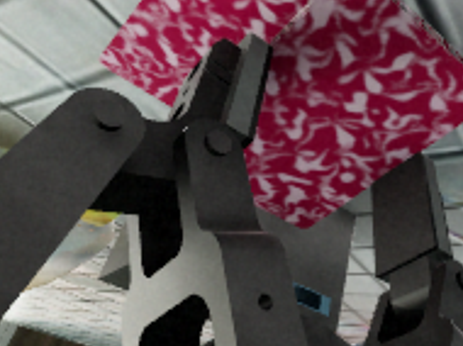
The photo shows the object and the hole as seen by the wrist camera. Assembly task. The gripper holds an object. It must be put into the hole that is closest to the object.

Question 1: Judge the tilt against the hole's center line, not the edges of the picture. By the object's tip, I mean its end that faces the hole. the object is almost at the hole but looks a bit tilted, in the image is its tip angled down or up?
its tip is angled down.
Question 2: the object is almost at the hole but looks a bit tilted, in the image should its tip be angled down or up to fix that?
its tip should be angled up.
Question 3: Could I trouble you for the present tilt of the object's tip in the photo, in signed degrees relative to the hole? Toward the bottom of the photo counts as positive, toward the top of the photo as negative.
+11°
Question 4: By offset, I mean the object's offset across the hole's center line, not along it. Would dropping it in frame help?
Yes
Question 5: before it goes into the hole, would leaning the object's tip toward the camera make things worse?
yes
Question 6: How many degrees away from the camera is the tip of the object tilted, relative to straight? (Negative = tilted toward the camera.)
-9°
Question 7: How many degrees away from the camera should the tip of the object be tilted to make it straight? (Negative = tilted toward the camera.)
9°
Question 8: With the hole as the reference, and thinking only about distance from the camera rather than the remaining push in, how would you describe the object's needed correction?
Further from the camera
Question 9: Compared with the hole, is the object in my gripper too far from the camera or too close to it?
It's too close to the camera.
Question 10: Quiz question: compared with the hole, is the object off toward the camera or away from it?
Toward it
